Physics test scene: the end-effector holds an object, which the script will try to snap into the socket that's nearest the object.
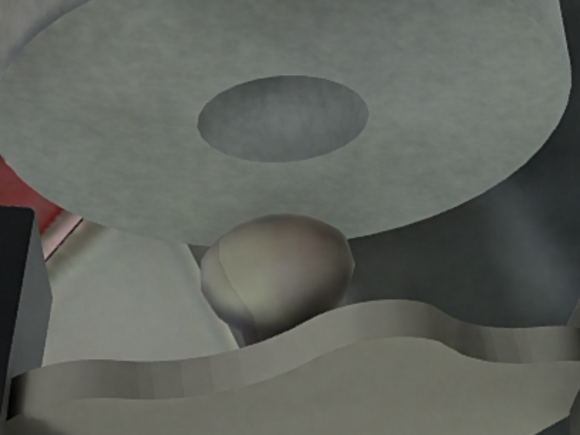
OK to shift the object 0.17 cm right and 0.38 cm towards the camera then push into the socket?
No. That move goes the wrong way. Tilt the object's rear end 5 deg left, pivoting on its leading end. Move the object 0.17 cm right and 0.38 cm away from the camera. Then slide it straight in.
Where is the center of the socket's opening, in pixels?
(283, 120)
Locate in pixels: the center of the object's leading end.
(270, 232)
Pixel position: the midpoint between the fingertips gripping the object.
(316, 318)
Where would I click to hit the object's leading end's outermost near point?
(268, 200)
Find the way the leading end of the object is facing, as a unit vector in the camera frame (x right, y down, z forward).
[-0.18, -0.80, 0.57]
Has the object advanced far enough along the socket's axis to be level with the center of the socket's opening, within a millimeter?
No
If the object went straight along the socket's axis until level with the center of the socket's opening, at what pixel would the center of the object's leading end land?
(262, 99)
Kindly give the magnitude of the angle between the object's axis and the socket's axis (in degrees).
6 deg
